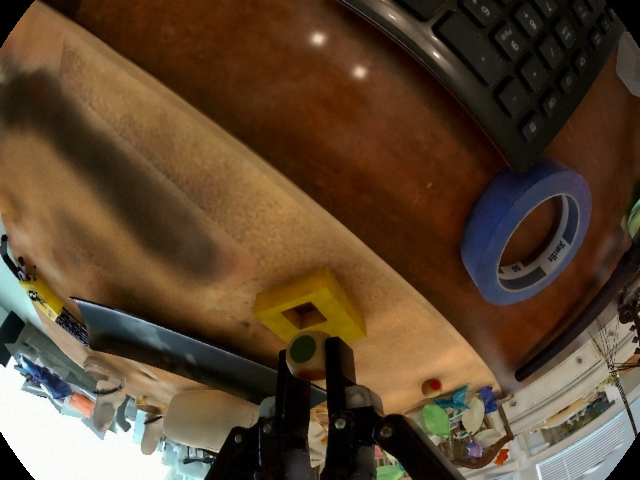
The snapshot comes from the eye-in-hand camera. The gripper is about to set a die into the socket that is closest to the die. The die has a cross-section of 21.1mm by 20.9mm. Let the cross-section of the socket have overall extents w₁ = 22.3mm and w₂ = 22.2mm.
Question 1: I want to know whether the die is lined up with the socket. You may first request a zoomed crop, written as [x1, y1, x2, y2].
[220, 250, 400, 430]
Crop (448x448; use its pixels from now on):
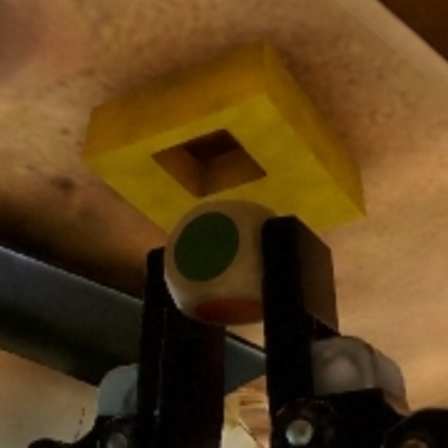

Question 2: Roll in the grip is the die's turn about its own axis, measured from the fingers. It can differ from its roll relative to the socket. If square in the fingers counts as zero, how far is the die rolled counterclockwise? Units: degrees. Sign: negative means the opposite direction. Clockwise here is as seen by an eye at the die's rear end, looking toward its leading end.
-1

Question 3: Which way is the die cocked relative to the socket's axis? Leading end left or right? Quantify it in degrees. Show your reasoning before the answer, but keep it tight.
Leading end at [232, 220]
20 mm back along its center line: [231, 306]
If it were straight, that would be at [231, 303]
The difference has a component of 0.1 px left
At about 5.07 px/mm, that's 0.1 / 5.07 = 0.0 mm
Its rear end leans asin(0.0 / 20) = 0° that way
Answer: 0 degrees

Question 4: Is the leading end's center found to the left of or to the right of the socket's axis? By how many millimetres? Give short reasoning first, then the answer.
Leading end at [232, 220], socket at [209, 166]
Gap along the axis ≈ 22.9 mm
Pushed straight in, it lands at [232, 140]
Its miss has a component of 22.4 px right
Scale that way ≈ 4.09 px/mm
Offset = 22.4 / 4.09 = 5.5 mm
Answer: 5.5 mm right

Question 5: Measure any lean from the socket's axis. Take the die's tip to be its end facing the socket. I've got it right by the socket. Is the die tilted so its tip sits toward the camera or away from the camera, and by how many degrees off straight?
Tip toward the camera, 4°

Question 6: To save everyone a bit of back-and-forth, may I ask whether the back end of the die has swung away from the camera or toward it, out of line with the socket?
Away

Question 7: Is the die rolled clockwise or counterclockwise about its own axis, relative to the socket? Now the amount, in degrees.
1 degree clockwise

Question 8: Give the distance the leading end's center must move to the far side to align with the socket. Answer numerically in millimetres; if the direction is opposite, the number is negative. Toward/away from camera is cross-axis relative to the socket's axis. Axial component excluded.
10.6
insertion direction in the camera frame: [-0.01, -0.58, 0.81]
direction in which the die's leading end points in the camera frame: [-0.01, -0.64, 0.76]
